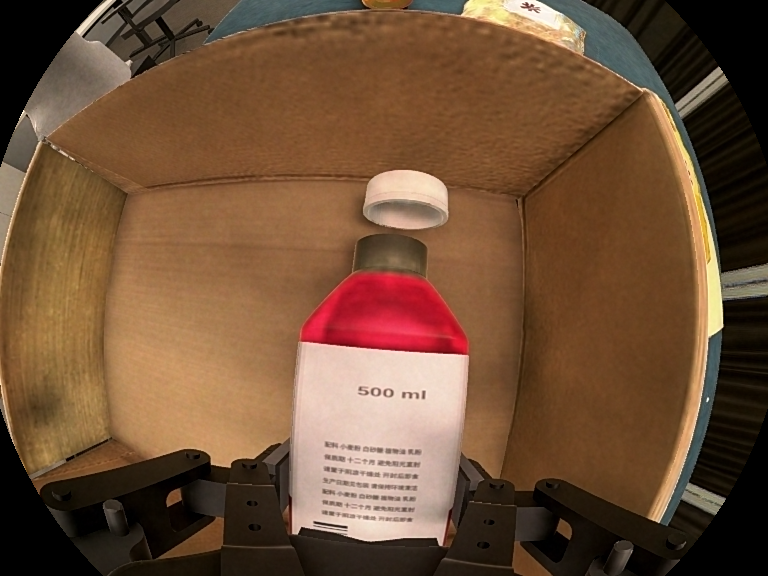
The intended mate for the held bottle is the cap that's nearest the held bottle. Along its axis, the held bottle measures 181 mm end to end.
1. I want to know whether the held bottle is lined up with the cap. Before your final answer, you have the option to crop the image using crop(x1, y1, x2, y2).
crop(150, 156, 570, 576)
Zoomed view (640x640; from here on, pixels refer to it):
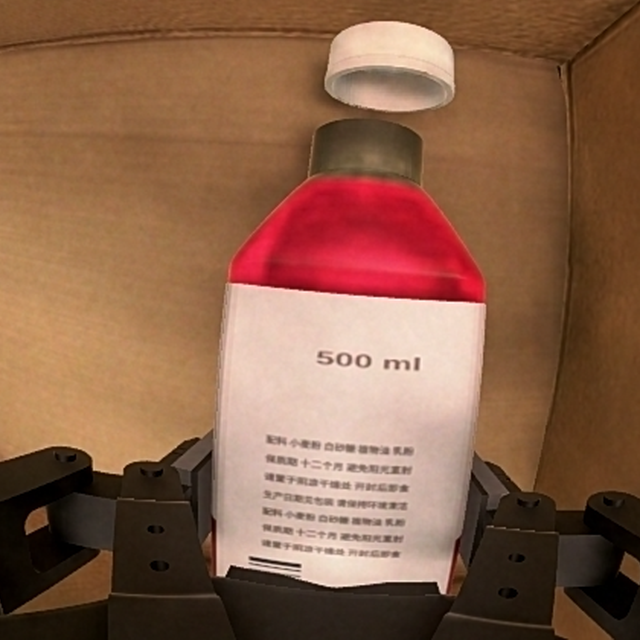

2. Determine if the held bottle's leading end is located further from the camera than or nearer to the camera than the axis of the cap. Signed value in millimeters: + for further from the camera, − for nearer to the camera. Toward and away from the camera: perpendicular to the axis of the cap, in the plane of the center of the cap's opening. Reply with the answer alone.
1.0

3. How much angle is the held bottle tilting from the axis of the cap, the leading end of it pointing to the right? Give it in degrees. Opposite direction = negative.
-1

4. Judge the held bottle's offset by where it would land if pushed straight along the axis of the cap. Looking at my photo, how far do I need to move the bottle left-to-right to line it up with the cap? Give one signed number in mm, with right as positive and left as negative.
+5.4 mm

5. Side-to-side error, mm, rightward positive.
-5.4 mm

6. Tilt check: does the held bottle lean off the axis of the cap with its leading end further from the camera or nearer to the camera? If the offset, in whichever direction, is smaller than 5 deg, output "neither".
further

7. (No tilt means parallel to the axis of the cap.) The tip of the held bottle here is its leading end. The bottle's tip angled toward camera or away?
away
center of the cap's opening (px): (389, 92)
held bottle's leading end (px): (368, 143)
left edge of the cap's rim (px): (331, 88)
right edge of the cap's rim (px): (446, 97)
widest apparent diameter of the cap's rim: 114 px
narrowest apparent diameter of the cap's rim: 40 px
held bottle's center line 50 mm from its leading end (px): (355, 304)
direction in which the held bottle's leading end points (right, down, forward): [0.08, -0.96, 0.27]
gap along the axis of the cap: 17.4 mm
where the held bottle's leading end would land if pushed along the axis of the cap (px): (372, 92)
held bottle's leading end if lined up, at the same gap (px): (385, 144)
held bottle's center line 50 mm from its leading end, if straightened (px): (354, 302)
